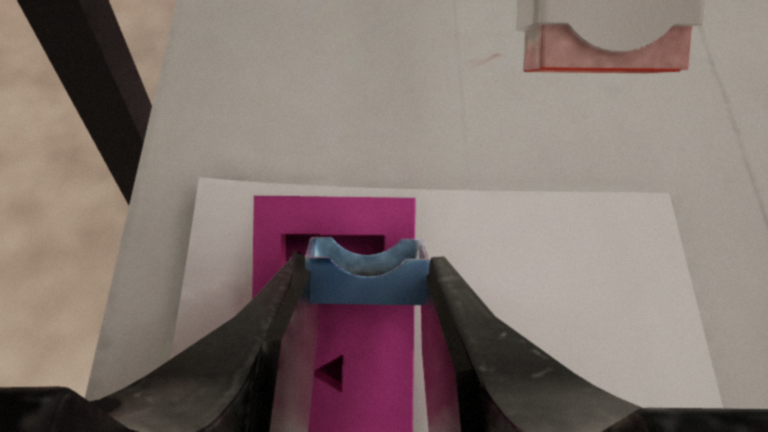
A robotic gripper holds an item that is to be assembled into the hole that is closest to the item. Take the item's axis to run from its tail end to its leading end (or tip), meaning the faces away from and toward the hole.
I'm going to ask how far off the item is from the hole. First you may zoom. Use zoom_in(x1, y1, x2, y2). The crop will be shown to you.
zoom_in(270, 80, 550, 360)
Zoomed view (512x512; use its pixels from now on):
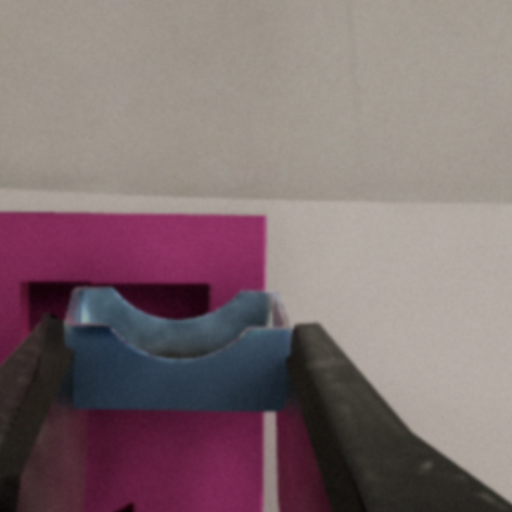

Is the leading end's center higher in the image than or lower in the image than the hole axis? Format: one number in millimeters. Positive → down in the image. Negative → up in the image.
-0.2

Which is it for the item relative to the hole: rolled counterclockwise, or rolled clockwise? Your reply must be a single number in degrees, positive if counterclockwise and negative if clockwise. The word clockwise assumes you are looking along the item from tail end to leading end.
-1

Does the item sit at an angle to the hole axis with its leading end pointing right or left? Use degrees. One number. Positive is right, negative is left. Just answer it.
-1

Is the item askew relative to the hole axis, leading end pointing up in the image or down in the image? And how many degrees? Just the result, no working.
14° up

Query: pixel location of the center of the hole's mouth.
(115, 322)

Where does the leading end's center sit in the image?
(175, 327)

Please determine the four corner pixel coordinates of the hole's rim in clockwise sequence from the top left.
(20, 281), (211, 284), (210, 364), (18, 361)

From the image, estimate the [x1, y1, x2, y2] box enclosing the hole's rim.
[18, 281, 211, 364]

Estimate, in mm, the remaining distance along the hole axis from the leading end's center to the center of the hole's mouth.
Hard to tell when looking along the axis: probably 9 to 27 mm. A look from the side would settle it.

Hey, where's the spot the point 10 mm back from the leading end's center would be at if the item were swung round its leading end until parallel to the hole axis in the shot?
(175, 331)

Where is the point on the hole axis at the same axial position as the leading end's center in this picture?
(107, 329)

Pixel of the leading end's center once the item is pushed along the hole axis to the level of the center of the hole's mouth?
(175, 321)
